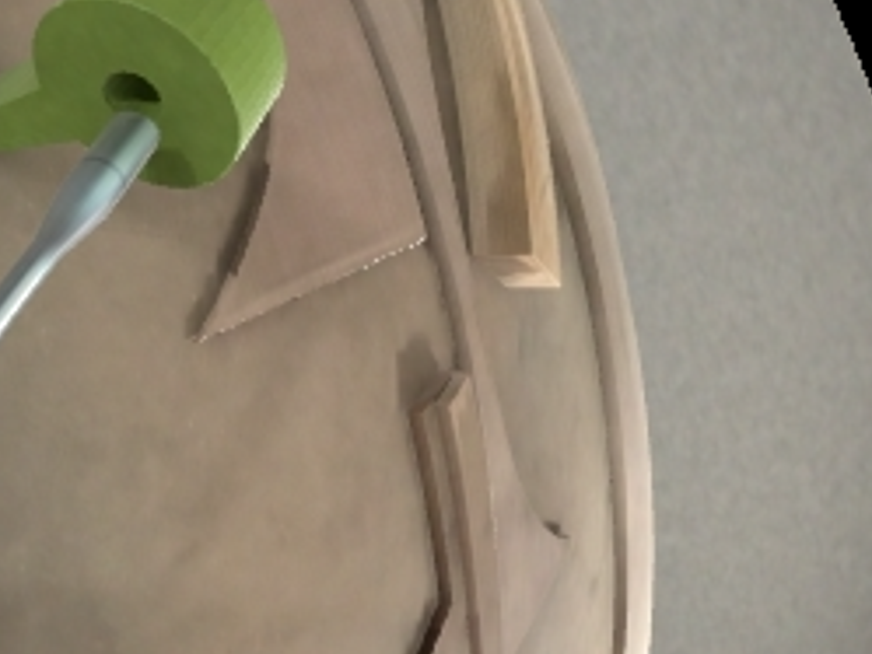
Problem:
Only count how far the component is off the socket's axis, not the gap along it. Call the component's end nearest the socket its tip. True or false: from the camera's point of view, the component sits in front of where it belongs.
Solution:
True

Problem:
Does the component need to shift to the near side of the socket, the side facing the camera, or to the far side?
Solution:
far

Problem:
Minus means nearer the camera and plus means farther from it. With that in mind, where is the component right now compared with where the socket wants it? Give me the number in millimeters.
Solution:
-4 mm

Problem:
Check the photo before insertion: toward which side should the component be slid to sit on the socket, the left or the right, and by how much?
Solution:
The left, 6 mm
